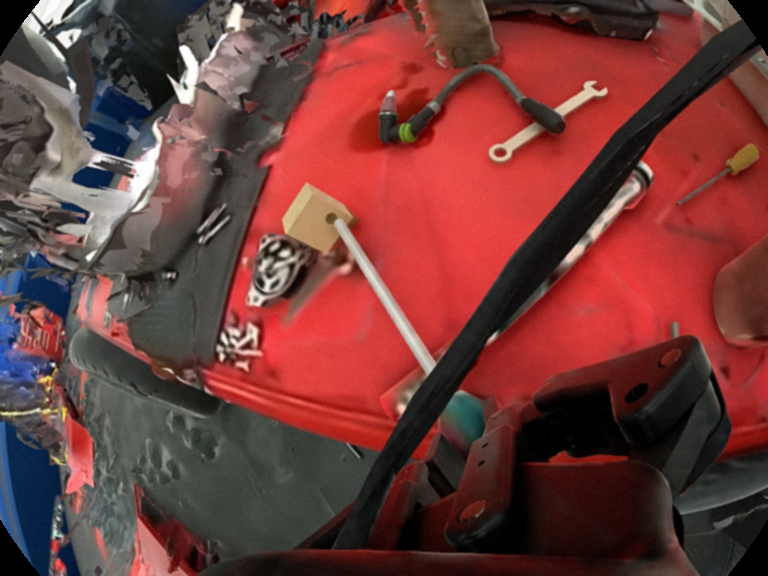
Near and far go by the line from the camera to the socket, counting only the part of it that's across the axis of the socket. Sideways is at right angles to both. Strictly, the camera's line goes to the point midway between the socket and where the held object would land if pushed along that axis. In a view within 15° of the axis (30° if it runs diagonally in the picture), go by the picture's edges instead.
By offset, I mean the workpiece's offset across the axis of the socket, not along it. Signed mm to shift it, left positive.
2.9 mm

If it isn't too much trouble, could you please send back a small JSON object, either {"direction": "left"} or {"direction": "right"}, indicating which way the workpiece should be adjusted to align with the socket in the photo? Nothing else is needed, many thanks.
{"direction": "left"}

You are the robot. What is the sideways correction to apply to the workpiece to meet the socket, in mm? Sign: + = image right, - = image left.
-2.9 mm

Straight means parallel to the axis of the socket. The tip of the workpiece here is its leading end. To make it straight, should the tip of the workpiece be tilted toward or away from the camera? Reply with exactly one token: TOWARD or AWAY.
AWAY

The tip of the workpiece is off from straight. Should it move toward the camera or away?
away
